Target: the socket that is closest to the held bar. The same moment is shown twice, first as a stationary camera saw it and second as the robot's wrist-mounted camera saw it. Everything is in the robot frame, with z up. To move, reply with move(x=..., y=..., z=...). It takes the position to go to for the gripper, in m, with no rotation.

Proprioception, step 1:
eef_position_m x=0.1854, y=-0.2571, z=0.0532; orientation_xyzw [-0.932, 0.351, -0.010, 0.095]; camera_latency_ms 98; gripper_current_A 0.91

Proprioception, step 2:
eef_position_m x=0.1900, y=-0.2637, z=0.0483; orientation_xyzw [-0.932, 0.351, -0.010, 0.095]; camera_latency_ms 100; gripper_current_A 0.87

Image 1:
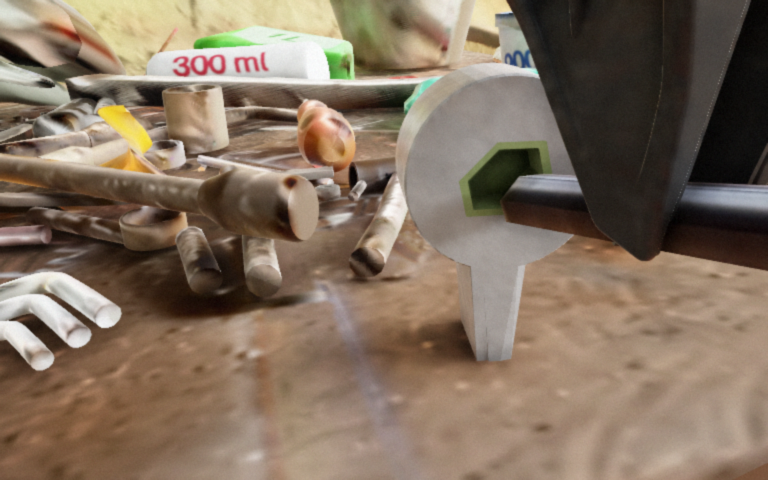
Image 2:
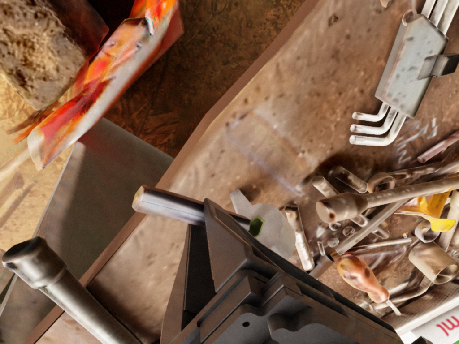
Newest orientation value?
[-0.932, 0.351, -0.010, 0.095]

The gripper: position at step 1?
x=0.1854, y=-0.2571, z=0.0532

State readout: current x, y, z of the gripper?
x=0.1900, y=-0.2637, z=0.0483
